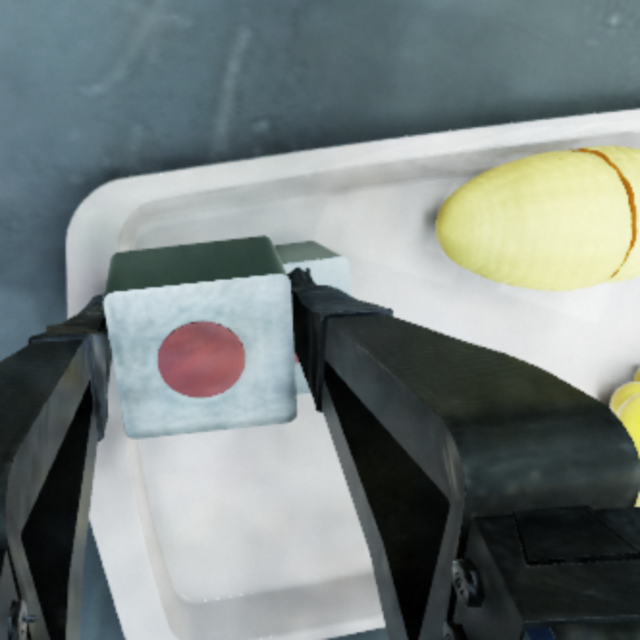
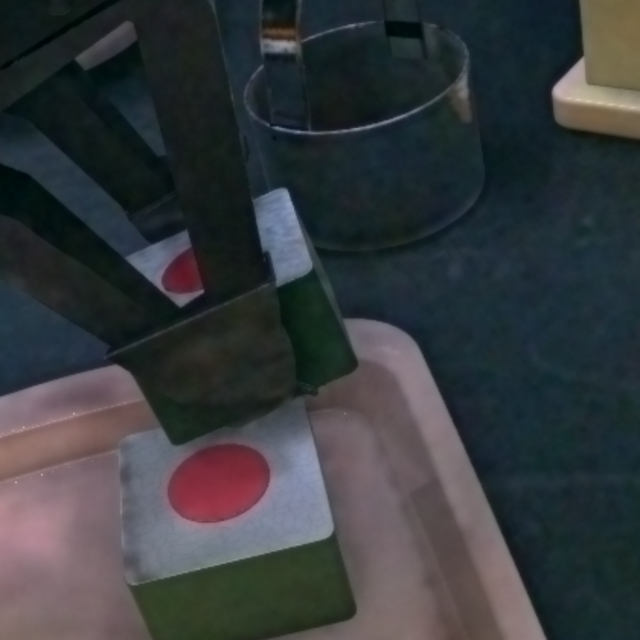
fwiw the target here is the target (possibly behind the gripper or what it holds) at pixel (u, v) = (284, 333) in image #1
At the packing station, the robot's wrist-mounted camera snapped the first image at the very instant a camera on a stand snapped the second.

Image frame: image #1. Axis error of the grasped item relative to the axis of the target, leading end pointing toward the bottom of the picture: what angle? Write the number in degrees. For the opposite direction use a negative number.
-10

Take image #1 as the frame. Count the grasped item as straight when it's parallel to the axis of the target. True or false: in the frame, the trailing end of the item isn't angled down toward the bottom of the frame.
False

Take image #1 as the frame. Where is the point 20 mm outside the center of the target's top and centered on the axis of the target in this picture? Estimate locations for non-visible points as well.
[312, 362]

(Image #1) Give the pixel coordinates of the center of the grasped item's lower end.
[197, 311]

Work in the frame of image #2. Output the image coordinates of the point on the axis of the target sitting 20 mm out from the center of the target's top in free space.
[188, 396]

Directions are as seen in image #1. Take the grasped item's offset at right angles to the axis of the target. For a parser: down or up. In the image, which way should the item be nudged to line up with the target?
down

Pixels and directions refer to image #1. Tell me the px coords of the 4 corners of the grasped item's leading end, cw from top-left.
[108, 251], [271, 233], [279, 367], [129, 383]

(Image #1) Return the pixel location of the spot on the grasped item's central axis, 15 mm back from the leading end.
[201, 344]

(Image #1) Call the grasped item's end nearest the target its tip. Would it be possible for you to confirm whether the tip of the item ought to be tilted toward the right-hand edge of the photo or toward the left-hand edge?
It ought to be tilted toward the left-hand edge.

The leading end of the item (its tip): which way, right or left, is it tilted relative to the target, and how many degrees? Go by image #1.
Right, 7°

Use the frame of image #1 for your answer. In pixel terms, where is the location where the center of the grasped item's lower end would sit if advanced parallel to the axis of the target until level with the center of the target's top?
[193, 304]

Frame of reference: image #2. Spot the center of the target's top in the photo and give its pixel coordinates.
[217, 480]

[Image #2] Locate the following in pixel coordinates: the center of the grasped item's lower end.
[255, 359]

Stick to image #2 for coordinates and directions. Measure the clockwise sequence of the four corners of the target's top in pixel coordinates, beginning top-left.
[116, 435], [302, 388], [336, 533], [121, 585]

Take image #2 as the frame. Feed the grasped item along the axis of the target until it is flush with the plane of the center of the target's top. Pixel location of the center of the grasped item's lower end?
[262, 383]

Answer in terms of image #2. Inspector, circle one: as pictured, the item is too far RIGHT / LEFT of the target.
Right

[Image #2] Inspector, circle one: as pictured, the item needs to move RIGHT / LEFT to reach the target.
Left
